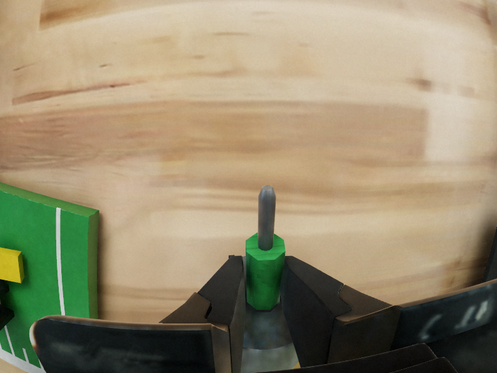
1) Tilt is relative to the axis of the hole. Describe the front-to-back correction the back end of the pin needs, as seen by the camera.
Leaning toward the camera

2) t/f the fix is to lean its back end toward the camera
true
